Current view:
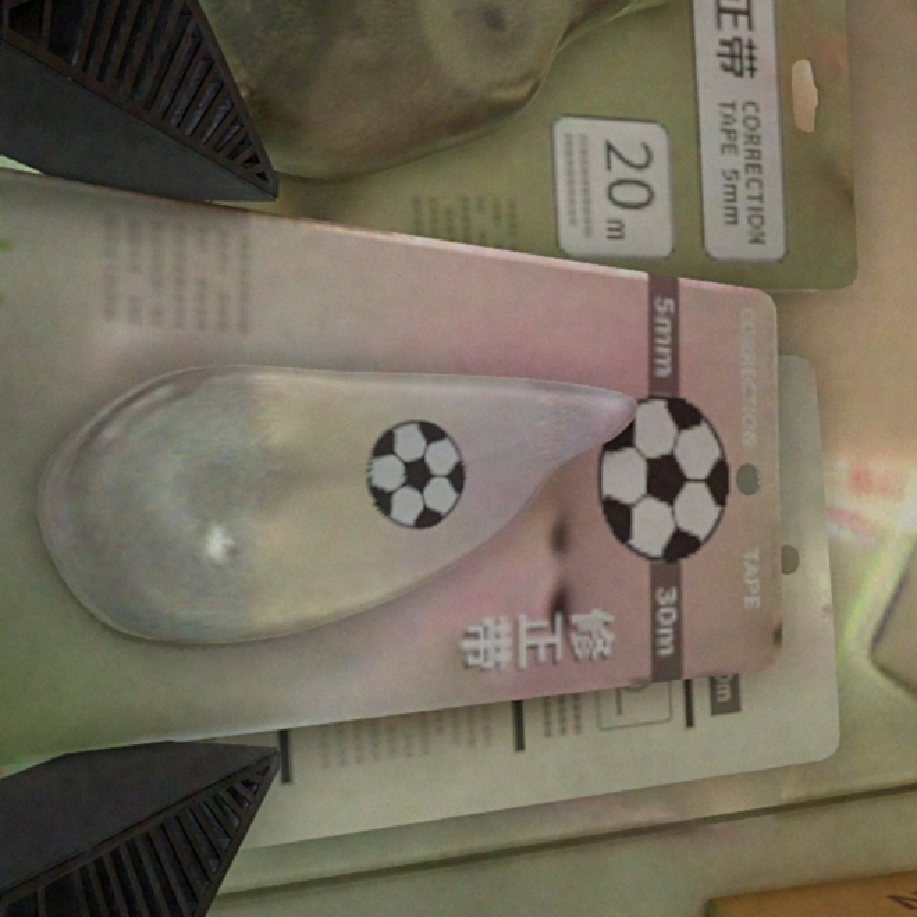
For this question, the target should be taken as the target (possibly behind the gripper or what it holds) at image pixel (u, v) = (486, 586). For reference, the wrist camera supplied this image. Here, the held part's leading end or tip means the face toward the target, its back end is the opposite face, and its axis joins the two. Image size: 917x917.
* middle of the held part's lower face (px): (434, 475)
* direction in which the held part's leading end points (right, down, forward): [-0.67, -0.02, 0.74]
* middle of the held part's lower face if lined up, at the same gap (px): (538, 598)
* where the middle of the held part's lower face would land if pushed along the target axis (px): (396, 479)
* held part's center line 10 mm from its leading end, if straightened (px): (447, 474)

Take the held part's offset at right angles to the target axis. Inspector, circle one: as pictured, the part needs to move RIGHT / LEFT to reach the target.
Right

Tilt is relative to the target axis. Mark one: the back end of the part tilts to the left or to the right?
right

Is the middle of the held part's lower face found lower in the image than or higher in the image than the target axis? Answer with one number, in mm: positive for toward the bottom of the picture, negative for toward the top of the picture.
-21.5

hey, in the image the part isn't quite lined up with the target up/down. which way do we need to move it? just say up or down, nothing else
down
